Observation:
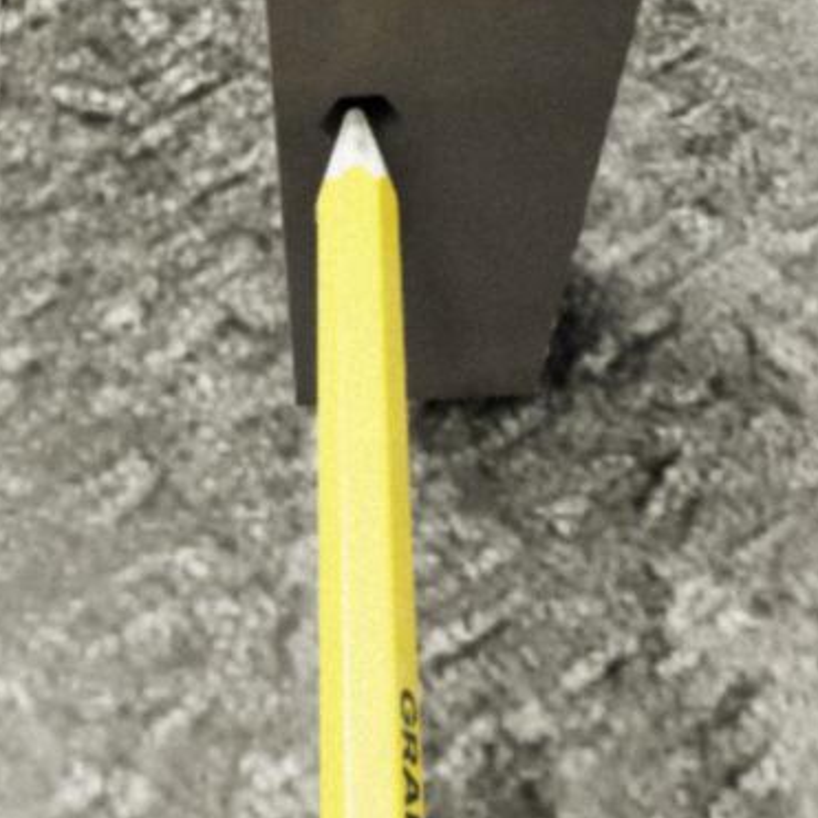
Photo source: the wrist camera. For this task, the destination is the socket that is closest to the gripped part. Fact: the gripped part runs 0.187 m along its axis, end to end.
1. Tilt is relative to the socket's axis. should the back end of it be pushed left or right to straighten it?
right

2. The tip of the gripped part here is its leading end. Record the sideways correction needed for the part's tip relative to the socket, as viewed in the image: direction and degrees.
Left, 2°

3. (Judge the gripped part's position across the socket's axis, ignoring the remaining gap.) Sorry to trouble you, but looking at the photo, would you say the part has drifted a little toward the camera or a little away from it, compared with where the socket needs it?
toward

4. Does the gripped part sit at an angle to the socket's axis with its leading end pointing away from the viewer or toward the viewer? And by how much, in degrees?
away, 3 degrees

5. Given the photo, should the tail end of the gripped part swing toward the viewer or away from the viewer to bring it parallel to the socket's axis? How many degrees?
away, 3 degrees

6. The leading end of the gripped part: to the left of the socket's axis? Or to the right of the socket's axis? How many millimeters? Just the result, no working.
left, 0.6 mm
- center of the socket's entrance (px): [361, 122]
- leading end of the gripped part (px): [355, 112]
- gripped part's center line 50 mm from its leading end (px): [365, 568]
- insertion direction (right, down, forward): [-0.05, -0.91, 0.42]
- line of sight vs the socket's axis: 49 degrees
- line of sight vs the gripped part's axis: 45 degrees
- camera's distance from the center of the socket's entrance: 13.7 cm
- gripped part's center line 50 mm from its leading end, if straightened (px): [390, 581]
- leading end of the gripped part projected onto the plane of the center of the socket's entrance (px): [354, 103]
